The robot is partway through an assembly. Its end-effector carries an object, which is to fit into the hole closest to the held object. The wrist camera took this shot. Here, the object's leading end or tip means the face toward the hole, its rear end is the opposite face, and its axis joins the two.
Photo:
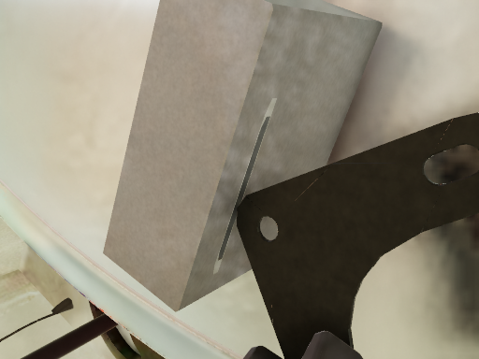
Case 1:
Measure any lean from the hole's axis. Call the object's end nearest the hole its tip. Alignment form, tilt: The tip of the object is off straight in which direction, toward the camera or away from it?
The tip is off straight by 6° away from the camera.
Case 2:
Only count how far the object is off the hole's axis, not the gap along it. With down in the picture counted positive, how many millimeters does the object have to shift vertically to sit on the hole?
-4 mm
